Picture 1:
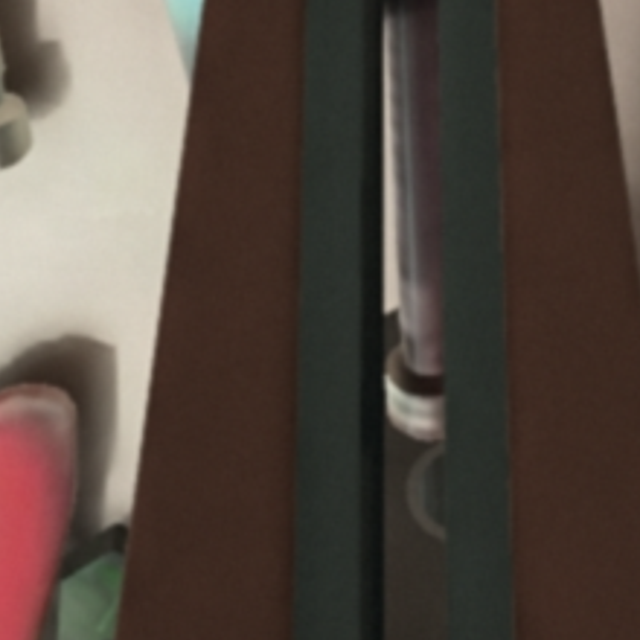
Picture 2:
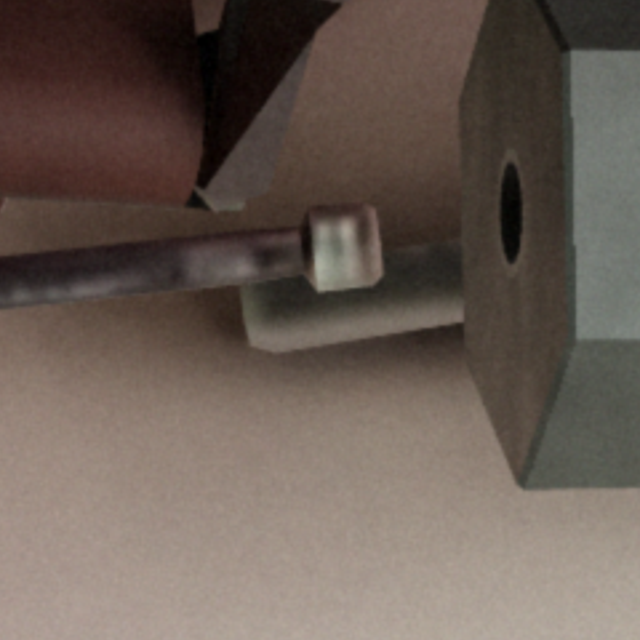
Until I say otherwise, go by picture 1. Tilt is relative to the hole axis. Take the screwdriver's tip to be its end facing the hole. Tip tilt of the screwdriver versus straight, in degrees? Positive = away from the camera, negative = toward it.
-11°

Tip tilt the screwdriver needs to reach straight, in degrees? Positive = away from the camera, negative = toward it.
+11°

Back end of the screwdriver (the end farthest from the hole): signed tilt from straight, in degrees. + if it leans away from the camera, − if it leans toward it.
11°

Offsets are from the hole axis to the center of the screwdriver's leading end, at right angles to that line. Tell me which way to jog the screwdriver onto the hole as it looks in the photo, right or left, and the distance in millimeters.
Right, 2.6 millimeters
